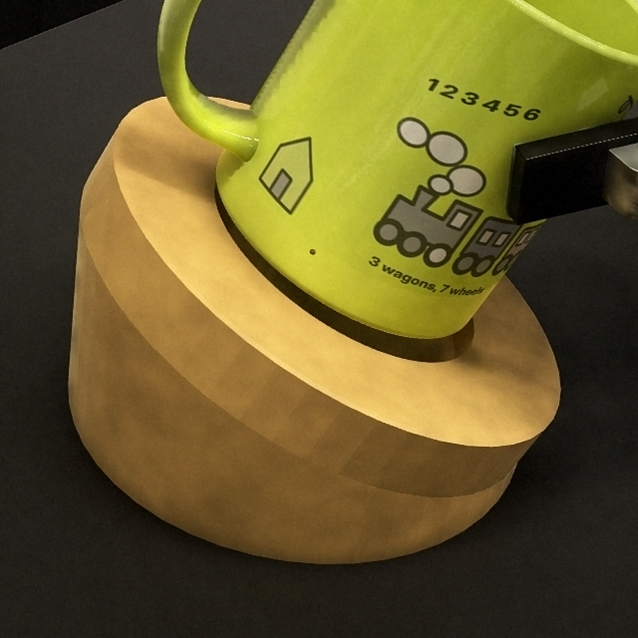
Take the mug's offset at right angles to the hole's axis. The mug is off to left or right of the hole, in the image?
Left

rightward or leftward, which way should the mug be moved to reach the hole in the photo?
rightward

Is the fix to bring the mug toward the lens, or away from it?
Toward the lens, 2.1 mm.

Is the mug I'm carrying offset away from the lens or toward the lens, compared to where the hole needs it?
It's offset away from the lens.

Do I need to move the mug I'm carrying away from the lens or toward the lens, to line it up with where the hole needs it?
I need to move it toward the lens.
